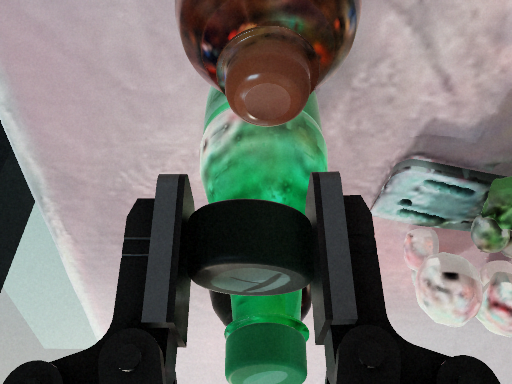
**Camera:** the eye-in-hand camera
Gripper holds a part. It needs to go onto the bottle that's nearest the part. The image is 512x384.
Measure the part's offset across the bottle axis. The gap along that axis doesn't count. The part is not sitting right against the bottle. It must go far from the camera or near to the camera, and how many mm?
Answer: Near to the camera, by 4.3 mm.
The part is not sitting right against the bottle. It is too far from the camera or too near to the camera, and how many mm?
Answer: Too far from the camera, by 4.3 mm.
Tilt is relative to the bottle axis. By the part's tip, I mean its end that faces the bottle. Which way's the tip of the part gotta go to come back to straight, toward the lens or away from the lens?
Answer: Away
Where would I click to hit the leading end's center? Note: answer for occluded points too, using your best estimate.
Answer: (249, 221)
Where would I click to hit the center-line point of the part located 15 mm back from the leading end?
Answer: (249, 278)
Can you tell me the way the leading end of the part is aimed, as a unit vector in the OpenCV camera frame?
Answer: [0.00, -0.90, 0.44]
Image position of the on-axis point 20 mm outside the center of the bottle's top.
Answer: (268, 148)
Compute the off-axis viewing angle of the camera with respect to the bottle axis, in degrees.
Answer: 38 deg
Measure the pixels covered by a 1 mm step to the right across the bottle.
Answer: 3.3
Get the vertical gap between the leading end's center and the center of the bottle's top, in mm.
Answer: 42.1 mm
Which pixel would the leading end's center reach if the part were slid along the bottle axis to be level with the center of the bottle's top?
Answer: (251, 113)
